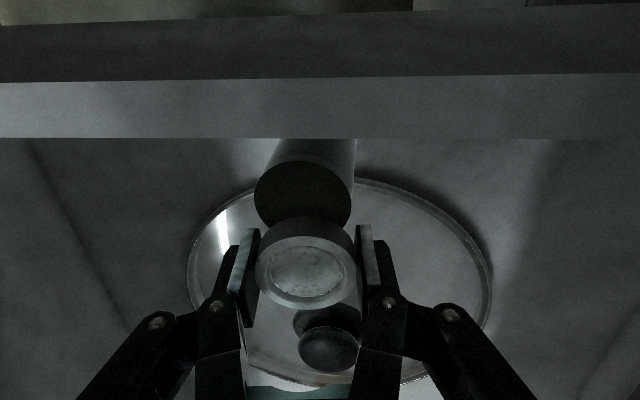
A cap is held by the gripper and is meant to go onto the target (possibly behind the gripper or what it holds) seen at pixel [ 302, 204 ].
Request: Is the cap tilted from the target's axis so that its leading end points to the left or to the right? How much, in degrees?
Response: 6° left

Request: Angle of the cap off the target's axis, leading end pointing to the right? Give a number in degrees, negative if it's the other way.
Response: -6

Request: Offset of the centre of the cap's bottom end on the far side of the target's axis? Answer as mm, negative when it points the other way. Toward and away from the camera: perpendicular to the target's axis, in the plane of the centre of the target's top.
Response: 19.0

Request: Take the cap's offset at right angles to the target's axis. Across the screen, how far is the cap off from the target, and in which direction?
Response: 6.7 mm to the right

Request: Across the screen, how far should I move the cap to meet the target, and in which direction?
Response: 6.7 mm to the left
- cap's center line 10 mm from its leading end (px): [306, 271]
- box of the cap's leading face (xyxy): [259, 216, 354, 286]
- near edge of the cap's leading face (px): [316, 216]
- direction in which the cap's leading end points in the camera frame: [0.01, -0.57, 0.82]
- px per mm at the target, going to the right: 2.4
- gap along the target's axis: 7.9 mm
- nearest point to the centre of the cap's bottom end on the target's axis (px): [299, 215]
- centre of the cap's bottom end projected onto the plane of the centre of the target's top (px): [309, 242]
